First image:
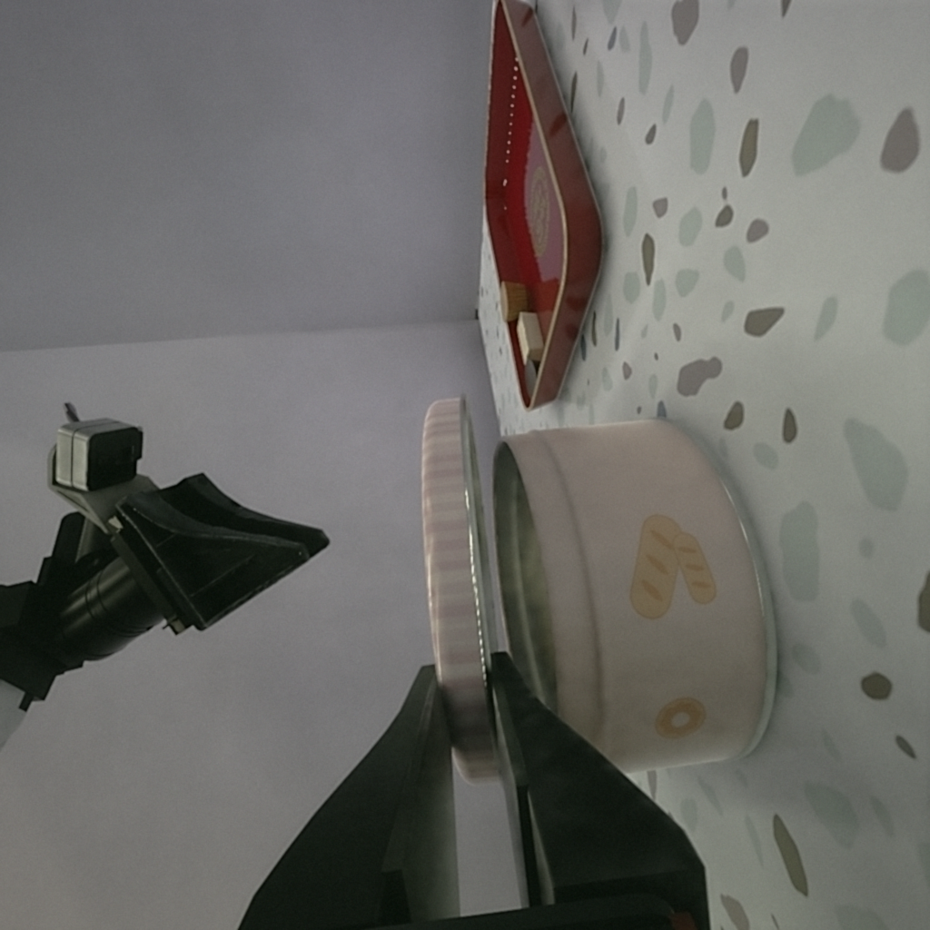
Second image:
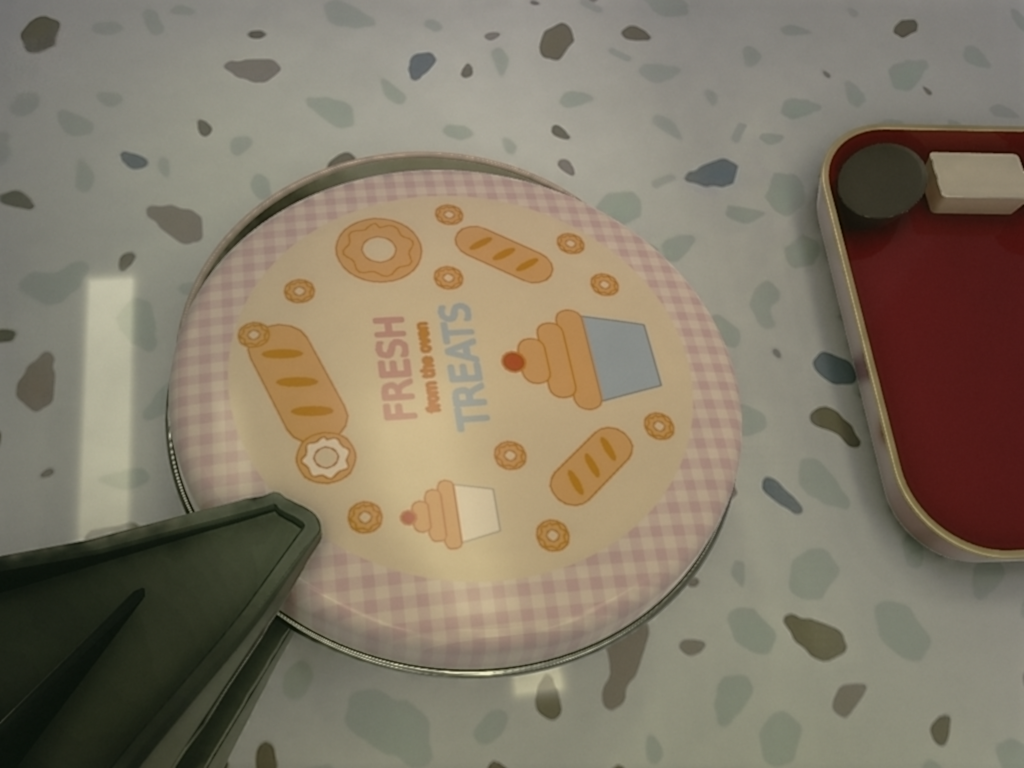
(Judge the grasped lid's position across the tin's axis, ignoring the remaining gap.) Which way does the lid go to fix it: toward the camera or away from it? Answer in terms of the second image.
Away from the camera, 21.4 mm.
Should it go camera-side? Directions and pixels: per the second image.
No.
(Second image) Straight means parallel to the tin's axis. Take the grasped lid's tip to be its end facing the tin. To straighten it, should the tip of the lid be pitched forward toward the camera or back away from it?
The tip should be pitched back away from the camera.
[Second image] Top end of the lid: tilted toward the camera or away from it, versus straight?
Away
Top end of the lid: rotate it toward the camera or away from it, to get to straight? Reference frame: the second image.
Toward
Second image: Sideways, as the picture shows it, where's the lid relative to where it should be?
Too far right
